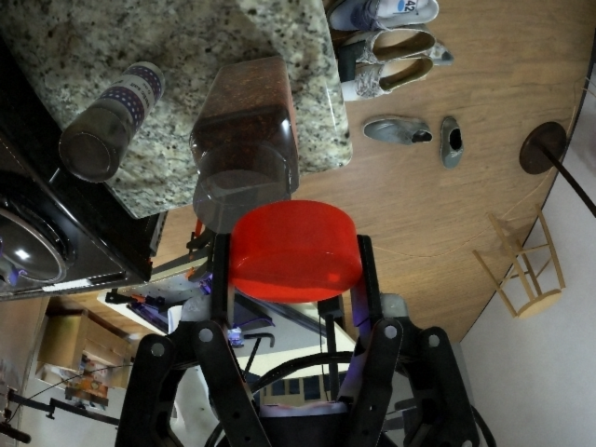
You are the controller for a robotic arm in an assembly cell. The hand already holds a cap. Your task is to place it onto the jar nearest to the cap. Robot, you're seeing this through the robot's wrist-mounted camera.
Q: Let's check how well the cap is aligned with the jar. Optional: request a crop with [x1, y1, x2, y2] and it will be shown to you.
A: [150, 80, 450, 380]
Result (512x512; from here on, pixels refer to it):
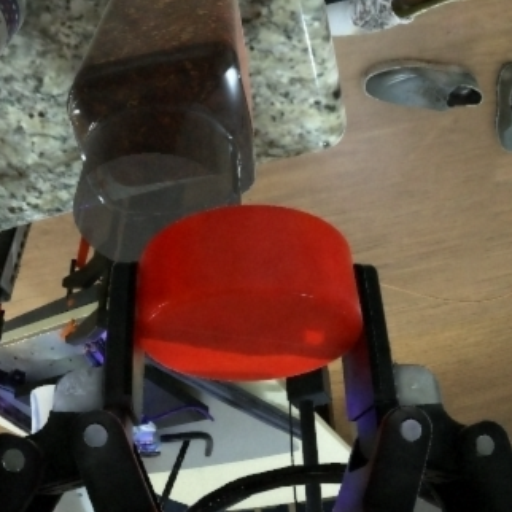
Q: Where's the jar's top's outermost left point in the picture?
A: [72, 218]
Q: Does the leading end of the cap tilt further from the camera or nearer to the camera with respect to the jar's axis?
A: Nearer
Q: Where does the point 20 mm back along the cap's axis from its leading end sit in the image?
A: [249, 336]
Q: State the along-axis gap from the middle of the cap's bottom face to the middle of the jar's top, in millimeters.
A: 19.8 mm
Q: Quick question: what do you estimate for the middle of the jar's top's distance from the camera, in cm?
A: 15.2 cm
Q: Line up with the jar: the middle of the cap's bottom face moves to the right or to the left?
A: Left
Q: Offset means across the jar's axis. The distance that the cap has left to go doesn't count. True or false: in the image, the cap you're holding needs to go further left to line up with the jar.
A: True
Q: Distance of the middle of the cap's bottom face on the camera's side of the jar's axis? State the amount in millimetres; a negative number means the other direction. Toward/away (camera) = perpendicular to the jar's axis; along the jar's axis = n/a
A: 3.4
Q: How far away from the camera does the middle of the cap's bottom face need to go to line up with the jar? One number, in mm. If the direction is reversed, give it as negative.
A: 3.4
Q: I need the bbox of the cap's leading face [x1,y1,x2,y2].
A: [140, 200, 350, 315]
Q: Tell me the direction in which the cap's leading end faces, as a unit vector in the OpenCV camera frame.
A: [-0.05, -0.82, 0.57]
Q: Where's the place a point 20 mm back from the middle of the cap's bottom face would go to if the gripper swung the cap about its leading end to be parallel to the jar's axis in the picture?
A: [249, 332]
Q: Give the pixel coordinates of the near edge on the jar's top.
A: [153, 152]
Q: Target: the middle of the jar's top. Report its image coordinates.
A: [156, 220]
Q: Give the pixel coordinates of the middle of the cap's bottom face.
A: [246, 267]
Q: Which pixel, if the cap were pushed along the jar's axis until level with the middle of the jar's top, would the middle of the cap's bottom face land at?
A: [243, 214]
